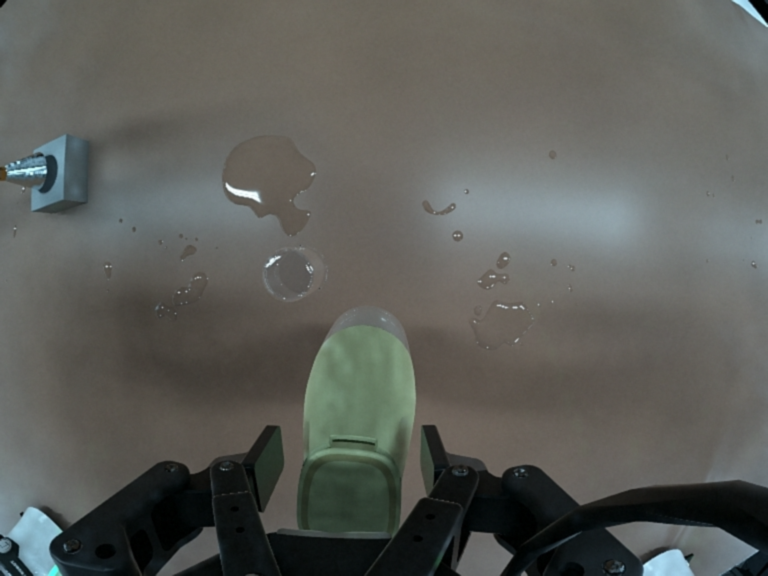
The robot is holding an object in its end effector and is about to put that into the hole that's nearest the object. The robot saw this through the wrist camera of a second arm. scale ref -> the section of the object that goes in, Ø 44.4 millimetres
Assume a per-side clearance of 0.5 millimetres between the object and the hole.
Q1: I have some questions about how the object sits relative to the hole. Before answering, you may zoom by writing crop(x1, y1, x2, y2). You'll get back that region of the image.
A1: crop(0, 130, 100, 230)
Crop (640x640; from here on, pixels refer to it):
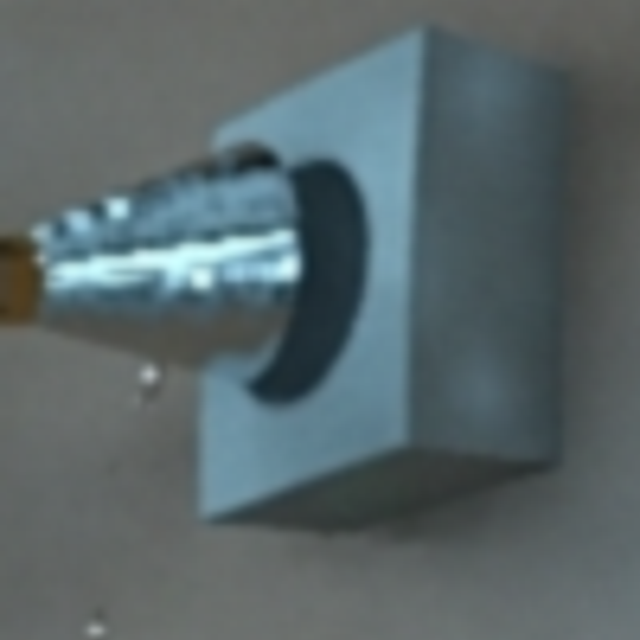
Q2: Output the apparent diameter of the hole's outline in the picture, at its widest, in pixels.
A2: 251
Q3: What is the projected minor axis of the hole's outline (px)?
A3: 129
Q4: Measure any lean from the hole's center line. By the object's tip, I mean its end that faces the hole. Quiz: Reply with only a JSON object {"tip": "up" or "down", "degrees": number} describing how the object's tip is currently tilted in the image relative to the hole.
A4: {"tip": "up", "degrees": 11}
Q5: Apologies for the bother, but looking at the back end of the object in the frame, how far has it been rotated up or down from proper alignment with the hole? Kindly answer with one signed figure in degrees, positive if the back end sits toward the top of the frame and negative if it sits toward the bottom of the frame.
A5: -11°
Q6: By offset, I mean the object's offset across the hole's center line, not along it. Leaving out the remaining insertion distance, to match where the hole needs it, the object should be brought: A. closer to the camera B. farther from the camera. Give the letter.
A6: A
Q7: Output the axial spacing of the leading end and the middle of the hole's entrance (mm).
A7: 6
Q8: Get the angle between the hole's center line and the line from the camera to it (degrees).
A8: 53
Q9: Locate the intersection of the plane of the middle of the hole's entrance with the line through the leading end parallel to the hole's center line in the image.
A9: [266, 266]
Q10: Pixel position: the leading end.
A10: [243, 261]
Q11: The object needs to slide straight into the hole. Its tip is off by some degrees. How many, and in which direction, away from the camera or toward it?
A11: 5 degrees, toward the camera.
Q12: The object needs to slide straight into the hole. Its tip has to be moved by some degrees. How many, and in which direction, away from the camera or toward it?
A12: 5 degrees, away from the camera.
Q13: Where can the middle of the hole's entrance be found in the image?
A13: [296, 282]
